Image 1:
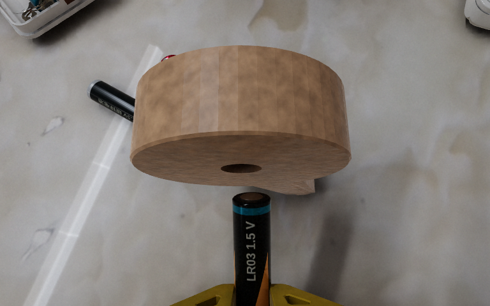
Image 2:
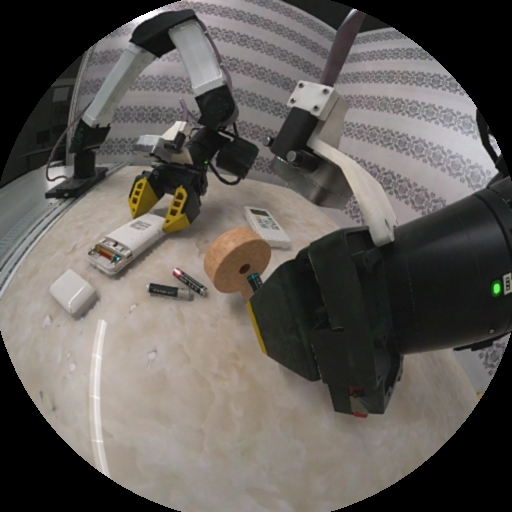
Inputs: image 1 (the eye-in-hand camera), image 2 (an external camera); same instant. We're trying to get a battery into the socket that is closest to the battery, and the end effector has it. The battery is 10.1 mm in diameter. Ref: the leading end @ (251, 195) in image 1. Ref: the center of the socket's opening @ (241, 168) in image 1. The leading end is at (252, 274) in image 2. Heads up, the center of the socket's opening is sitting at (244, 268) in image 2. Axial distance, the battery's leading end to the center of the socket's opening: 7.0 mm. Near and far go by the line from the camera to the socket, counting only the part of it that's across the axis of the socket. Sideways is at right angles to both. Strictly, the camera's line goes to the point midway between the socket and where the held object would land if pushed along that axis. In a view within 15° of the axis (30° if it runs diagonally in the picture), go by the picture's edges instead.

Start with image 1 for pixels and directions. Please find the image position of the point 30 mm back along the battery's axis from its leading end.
(253, 299)
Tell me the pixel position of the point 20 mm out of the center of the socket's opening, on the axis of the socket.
(241, 248)
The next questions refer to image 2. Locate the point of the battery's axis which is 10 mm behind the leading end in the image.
(257, 286)
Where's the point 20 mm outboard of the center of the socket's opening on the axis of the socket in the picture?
(259, 285)
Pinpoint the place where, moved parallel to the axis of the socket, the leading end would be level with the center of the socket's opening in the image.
(247, 269)
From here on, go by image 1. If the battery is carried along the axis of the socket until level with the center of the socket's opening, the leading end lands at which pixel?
(251, 169)
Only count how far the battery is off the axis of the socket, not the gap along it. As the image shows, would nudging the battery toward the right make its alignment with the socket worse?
Yes
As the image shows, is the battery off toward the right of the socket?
Yes
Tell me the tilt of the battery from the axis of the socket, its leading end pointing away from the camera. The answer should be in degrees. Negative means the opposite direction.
-26
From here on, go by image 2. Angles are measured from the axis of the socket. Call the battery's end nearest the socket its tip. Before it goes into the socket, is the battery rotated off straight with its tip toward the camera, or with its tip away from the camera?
It's rotated with its tip toward the camera.
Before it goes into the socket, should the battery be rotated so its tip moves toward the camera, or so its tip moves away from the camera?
It should be rotated so its tip moves away from the camera.
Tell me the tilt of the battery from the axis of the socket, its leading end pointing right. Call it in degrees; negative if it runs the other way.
17
